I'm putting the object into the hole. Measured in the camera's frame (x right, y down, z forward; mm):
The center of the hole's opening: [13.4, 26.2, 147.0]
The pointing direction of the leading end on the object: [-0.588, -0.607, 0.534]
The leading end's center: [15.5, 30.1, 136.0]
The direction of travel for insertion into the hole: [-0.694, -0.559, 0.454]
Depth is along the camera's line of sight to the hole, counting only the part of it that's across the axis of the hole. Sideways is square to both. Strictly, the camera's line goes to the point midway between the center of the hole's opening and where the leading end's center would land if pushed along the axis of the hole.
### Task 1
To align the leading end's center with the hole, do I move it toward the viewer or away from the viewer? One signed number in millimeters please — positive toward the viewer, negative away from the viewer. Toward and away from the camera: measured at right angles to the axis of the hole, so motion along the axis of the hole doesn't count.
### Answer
-7.7

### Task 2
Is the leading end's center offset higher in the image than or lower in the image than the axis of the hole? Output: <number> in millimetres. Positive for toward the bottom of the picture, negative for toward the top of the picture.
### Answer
2.5

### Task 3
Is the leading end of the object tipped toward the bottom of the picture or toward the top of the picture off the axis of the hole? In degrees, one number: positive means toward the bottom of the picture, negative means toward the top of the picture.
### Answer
-6

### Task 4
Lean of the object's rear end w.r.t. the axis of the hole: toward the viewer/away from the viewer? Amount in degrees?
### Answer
5° toward
